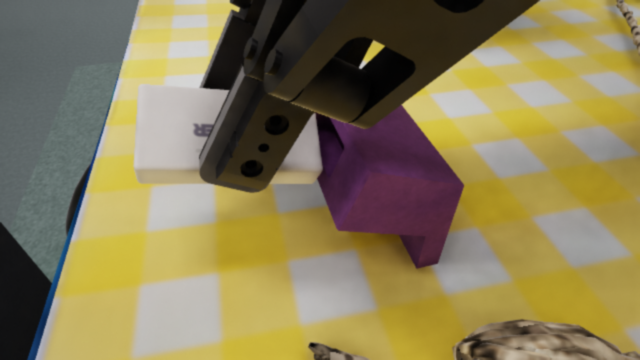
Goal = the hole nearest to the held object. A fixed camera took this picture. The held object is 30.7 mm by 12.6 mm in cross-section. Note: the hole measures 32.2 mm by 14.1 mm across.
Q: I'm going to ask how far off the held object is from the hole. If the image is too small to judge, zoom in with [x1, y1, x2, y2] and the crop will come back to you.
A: [130, 0, 450, 320]
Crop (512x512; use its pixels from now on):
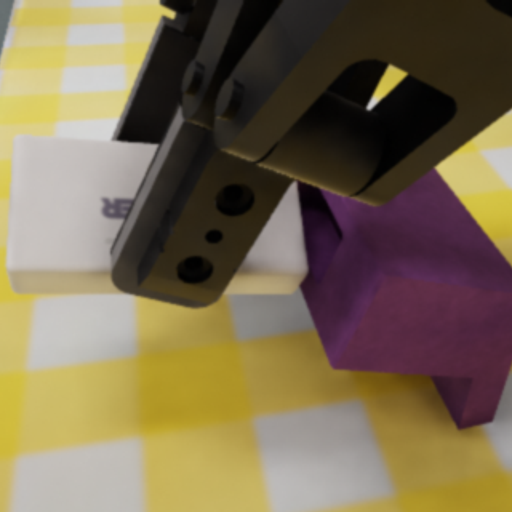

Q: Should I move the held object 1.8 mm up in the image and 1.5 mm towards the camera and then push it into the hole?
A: Not yet. Swing the held object's rear end 7° up in the image and 6° towards the camera, pivoting on its leading end. Turn it 27° counterclockwise, as seen from its rear end. Then make that move, and push it straight in.

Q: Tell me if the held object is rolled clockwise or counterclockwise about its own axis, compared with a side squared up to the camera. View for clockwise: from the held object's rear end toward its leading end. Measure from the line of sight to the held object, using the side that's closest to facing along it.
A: counterclockwise

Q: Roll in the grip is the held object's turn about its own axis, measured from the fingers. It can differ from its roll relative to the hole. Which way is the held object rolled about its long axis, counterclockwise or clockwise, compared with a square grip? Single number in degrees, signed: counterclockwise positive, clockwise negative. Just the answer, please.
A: -25
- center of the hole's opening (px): (310, 218)
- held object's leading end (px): (294, 223)
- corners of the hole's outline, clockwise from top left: (303, 156), (344, 235), (318, 287), (283, 204)
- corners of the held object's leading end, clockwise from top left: (294, 151), (311, 273), (294, 296), (280, 180)
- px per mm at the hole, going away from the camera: 1.8
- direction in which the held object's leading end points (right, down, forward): [0.95, 0.00, 0.32]
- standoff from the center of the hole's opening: 3.0 mm
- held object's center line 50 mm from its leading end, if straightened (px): (63, 184)
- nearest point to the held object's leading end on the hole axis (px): (298, 216)
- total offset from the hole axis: 2.4 mm
